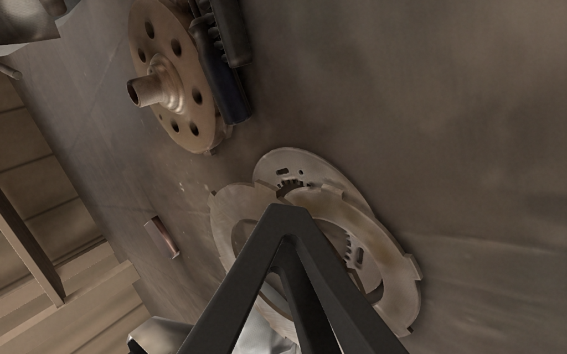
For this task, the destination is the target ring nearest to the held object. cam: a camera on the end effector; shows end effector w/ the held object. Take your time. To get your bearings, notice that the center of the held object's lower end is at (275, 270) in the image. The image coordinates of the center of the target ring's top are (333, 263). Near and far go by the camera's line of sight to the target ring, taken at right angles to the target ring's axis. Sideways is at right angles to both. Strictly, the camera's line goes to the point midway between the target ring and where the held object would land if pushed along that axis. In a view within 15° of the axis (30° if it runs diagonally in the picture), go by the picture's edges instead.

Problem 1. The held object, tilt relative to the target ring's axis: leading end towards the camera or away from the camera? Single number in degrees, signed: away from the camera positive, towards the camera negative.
3
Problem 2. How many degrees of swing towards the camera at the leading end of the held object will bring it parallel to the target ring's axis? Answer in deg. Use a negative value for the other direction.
3
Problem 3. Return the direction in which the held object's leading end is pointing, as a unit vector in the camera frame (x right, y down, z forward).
[0.66, -0.42, 0.63]
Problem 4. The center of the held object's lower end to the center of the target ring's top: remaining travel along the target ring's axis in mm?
35 mm
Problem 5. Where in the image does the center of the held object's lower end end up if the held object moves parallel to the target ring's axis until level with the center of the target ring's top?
(318, 231)
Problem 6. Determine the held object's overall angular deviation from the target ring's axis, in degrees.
3°
